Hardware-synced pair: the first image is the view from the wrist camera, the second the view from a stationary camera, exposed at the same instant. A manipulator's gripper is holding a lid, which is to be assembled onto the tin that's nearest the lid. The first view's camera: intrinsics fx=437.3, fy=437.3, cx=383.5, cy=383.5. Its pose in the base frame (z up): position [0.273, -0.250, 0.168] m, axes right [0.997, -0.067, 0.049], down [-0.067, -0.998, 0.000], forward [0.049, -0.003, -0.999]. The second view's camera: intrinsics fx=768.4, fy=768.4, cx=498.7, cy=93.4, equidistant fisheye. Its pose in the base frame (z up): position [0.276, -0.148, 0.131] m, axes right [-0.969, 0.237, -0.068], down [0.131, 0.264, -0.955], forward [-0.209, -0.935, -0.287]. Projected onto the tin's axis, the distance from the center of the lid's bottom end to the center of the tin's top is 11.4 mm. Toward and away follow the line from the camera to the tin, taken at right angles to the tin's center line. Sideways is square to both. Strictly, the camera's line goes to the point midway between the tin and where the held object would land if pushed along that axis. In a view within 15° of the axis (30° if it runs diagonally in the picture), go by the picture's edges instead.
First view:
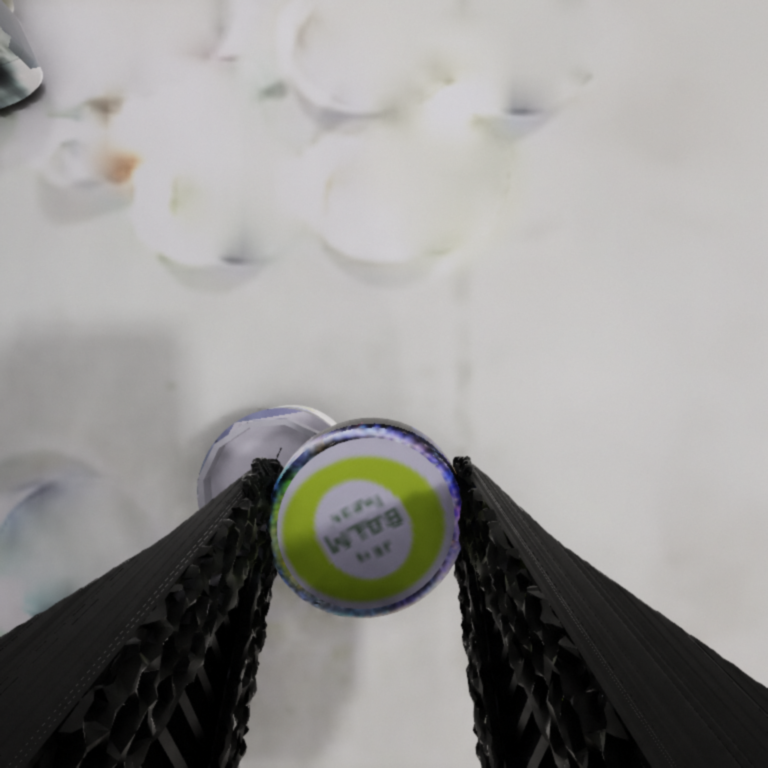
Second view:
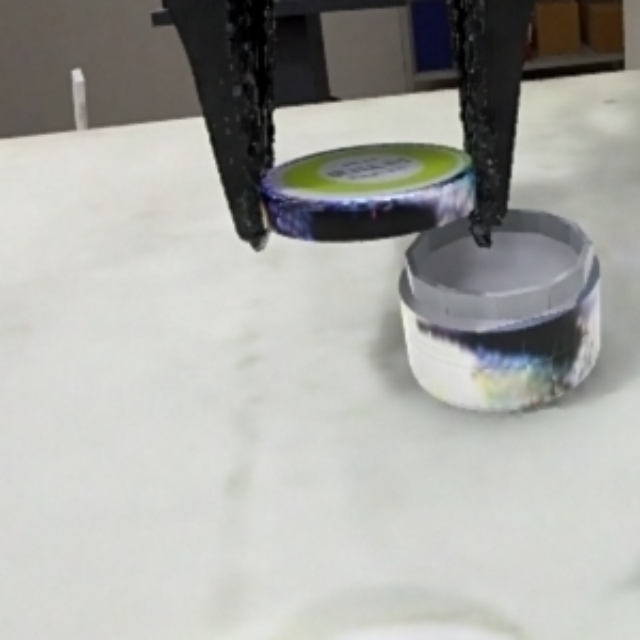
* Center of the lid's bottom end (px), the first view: [366, 512]
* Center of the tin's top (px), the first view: [271, 492]
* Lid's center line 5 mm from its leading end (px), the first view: [365, 522]
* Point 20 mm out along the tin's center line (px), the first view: [250, 518]
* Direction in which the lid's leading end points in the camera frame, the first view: [-0.02, -0.12, 0.99]
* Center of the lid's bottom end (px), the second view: [371, 204]
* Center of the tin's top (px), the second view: [497, 247]
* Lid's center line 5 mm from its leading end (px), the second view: [368, 178]
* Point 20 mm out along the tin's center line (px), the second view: [490, 149]
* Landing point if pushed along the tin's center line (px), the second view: [379, 258]
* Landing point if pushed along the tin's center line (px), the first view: [365, 498]

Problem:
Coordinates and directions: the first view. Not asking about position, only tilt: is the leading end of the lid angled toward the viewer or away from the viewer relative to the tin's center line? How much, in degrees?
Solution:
Toward, 7 degrees

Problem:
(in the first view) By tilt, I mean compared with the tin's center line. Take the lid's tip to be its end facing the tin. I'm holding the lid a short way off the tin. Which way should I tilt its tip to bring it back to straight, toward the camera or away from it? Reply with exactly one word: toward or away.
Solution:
away

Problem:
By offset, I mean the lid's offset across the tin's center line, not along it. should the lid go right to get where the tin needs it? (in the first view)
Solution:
no
